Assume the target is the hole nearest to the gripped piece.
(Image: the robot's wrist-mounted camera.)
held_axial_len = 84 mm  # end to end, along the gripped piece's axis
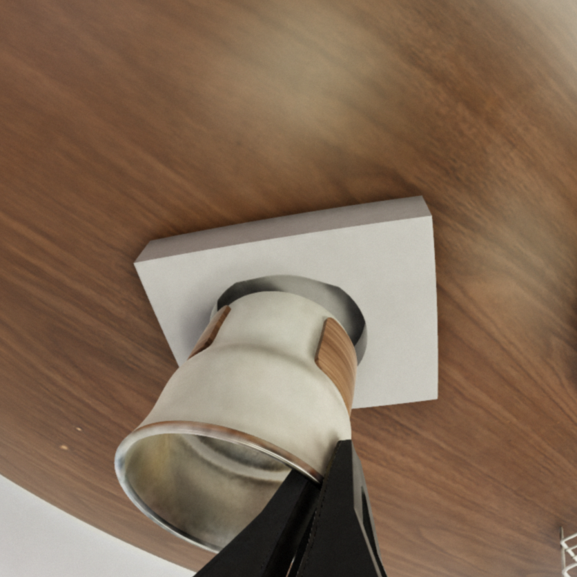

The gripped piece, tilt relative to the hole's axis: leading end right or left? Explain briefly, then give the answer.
Leading end at [281, 351]
50 mm back along its center line: [252, 434]
If it were straight, that would be at [267, 438]
The difference has a component of 16.4 px left
At about 2.71 px/mm, that's 16.4 / 2.71 = 6.1 mm
Its back end leans asin(6.1 / 50) = 7° that way, so its leading end points right
So: Right
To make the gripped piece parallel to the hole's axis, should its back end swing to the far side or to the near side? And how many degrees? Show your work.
If it were straight, the gripped piece would be seen about 41° from end-on
It's seen about 41° from end-on
Its back end leans 41 - 41 = 0°
So: 0°
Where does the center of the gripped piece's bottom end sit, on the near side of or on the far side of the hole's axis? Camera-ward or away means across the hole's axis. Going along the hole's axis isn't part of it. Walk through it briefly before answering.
Leading end at [281, 351], hole at [287, 339]
Gap along the axis ≈ 3.8 mm
Pushed straight in, it lands at [282, 346]
Its miss has a component of 7.8 px to the far side
Scale that way ≈ 1.7 px/mm
Offset = 7.8 / 1.7 = 4.6 mm
So: Far side
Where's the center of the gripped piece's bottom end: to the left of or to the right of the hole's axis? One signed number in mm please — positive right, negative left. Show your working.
Leading end at [281, 351], hole at [287, 339]
Gap along the axis ≈ 3.8 mm
Pushed straight in, it lands at [282, 346]
Its miss has a component of 3.5 px left
Scale that way ≈ 2.21 px/mm
Offset = 3.5 / 2.21 = 1.6 mm
So: -1.6
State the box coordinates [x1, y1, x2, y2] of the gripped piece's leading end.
[214, 290, 353, 402]
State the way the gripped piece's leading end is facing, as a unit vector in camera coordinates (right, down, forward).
[0.24, -0.52, 0.82]
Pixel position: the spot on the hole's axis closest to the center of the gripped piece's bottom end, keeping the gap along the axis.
[286, 344]
